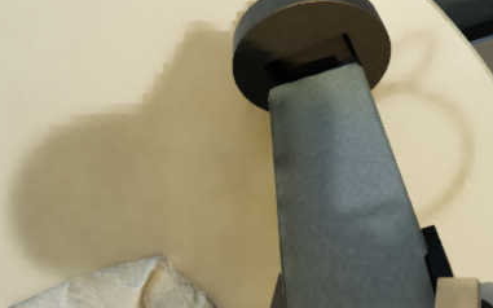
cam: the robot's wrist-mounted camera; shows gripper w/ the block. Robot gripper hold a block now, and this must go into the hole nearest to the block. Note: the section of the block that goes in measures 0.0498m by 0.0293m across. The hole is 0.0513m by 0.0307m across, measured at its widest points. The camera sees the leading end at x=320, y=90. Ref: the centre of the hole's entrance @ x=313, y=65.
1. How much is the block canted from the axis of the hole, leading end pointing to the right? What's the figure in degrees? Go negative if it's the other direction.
1
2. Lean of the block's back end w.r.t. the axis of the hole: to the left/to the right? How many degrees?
left, 1 deg
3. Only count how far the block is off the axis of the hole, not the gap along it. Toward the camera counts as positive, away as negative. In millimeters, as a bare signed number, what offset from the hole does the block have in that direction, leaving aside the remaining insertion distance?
3.7
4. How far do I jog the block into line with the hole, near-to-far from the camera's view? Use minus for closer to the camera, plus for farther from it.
+3.7 mm
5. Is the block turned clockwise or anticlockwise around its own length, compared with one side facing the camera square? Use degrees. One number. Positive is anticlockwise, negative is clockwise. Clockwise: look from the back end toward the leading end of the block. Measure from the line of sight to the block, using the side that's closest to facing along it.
7
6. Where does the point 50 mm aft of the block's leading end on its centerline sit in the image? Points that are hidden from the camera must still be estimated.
x=340, y=180
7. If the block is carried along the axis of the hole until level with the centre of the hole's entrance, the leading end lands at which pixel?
x=313, y=61
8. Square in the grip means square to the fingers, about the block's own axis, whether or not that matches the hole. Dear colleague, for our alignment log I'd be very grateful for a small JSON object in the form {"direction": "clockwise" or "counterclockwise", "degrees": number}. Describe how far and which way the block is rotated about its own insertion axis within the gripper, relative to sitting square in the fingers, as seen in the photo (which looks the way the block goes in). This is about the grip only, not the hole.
{"direction": "clockwise", "degrees": 5}
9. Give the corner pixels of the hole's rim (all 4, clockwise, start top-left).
x=262, y=65, x=346, y=31, x=362, y=66, x=284, y=96
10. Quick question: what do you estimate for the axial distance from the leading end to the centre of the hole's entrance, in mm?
22.5 mm
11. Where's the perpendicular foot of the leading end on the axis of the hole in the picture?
x=320, y=95
